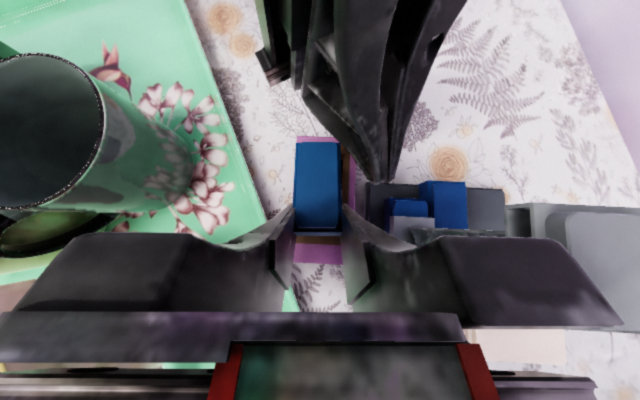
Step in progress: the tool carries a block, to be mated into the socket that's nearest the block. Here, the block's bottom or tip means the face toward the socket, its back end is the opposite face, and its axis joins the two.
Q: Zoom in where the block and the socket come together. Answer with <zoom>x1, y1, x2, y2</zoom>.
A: <zoom>240, 130, 390, 280</zoom>
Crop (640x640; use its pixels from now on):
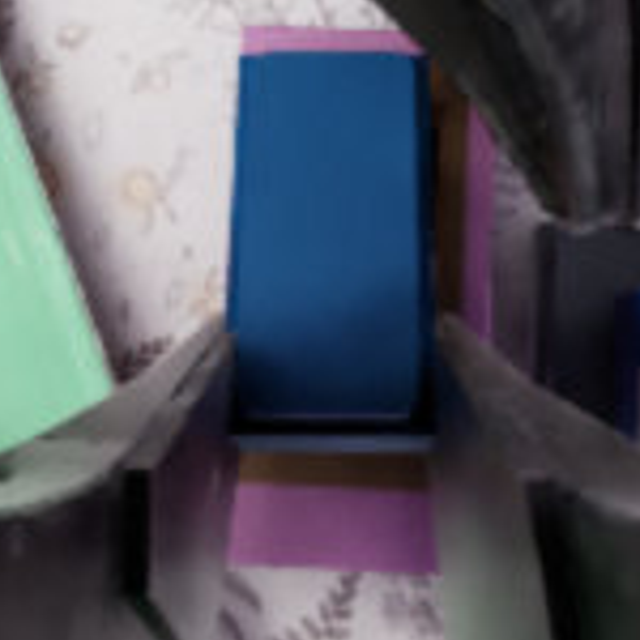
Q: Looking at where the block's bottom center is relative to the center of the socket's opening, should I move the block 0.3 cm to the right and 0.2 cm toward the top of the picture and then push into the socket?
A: Not yet. Tilt the block's back end 10° toward the bottom of the picture, pivoting on its bottom. Roll it 2° clockwise, as seen from its back end. Then make that move, and slide it straight in.
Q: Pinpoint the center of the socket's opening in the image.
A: [352, 267]
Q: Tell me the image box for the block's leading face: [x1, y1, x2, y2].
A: [236, 110, 427, 453]
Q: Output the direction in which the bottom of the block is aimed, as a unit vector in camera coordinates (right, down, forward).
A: [0.02, 0.29, 0.96]
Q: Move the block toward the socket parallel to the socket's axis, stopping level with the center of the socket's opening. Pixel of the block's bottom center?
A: [334, 278]
